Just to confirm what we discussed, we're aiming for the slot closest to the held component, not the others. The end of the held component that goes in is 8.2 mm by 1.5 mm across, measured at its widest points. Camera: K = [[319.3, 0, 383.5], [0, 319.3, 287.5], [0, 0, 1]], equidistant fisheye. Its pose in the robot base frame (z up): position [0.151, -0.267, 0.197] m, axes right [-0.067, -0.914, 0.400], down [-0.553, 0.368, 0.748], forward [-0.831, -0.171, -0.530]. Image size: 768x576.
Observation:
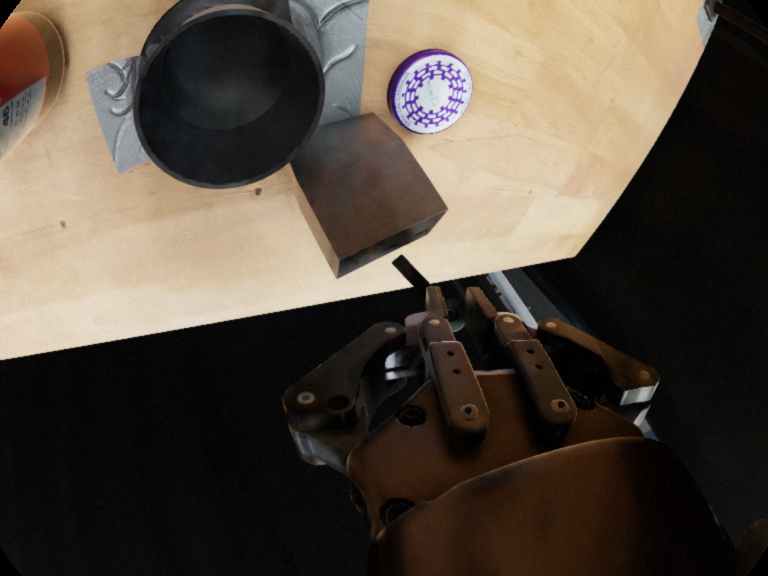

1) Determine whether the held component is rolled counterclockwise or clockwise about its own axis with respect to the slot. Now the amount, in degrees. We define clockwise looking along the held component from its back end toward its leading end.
Unclear from this view: somewhere between 12° clockwise and 21° counterclockwise. A closer look or another angle would help.
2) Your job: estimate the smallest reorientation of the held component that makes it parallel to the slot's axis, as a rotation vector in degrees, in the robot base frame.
[-12, -3, -6]
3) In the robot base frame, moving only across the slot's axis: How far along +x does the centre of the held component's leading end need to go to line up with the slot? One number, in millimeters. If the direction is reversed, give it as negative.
-1
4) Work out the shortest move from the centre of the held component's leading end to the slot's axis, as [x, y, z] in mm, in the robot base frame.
[-1.1, 0.1, -0.5]
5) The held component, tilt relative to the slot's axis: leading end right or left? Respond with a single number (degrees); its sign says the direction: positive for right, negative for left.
-14
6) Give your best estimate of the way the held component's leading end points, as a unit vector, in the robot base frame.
[0.35, 0.34, -0.87]
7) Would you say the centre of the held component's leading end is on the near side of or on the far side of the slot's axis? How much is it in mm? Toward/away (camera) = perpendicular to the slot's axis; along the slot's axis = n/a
Unclear from this view: somewhere between 10 mm to the near side and 3 mm to the far side. A closer look or another angle would help.
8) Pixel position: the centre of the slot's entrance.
[389, 247]
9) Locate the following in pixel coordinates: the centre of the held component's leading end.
[396, 258]
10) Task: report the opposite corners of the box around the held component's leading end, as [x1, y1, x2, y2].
[391, 253, 401, 262]
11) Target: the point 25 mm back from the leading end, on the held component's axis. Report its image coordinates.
[426, 290]
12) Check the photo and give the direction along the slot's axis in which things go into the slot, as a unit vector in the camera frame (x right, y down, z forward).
[-0.49, -0.87, 0.10]
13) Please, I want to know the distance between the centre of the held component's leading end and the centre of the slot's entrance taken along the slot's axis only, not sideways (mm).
7
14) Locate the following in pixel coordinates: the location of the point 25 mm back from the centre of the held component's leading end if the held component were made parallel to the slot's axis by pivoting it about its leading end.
[418, 296]
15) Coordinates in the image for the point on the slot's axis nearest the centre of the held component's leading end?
[395, 258]
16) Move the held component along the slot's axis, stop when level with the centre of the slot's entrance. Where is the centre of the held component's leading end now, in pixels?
[389, 247]
